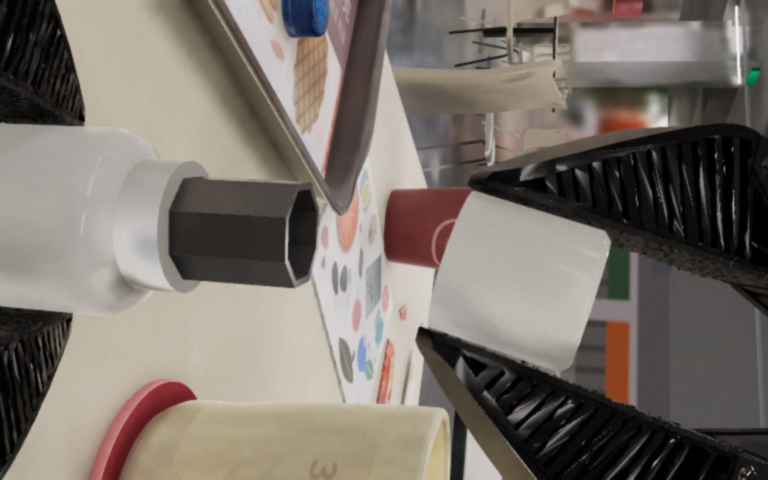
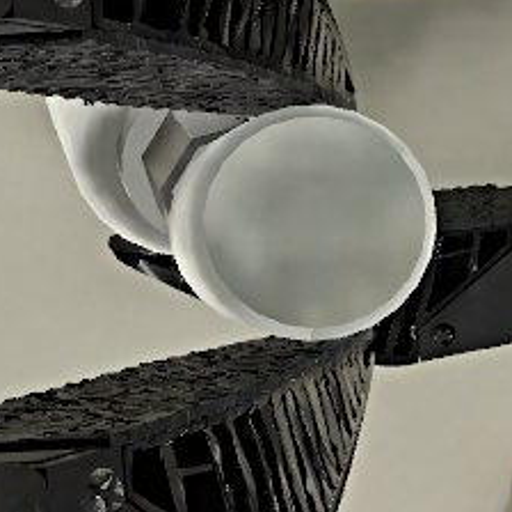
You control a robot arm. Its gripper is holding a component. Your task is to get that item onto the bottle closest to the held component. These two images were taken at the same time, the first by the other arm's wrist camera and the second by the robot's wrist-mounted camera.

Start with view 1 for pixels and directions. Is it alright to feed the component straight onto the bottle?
No. Swing the component's rear end 14° toward the top of the picture, pivoting on its leading end. Move the component 3 mm toward the top of the picture. Then slide it straight on.
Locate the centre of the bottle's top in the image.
[303, 234]
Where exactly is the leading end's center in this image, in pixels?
[452, 259]
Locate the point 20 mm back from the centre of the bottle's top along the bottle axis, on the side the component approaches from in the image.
[402, 240]
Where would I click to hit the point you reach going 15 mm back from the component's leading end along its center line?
[529, 284]
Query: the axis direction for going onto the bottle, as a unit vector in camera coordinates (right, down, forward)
[-0.97, -0.06, 0.22]
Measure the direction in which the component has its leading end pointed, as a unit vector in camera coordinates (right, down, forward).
[-0.93, -0.31, 0.21]
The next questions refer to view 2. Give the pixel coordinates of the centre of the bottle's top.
[243, 196]
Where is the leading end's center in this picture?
[284, 224]
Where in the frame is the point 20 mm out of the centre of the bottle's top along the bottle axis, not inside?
[269, 228]
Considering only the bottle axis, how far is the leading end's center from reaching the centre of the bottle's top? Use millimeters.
30 mm
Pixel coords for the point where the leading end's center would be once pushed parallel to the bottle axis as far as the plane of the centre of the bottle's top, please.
[244, 176]
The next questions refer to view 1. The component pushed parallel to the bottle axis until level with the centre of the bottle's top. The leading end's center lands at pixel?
[301, 249]
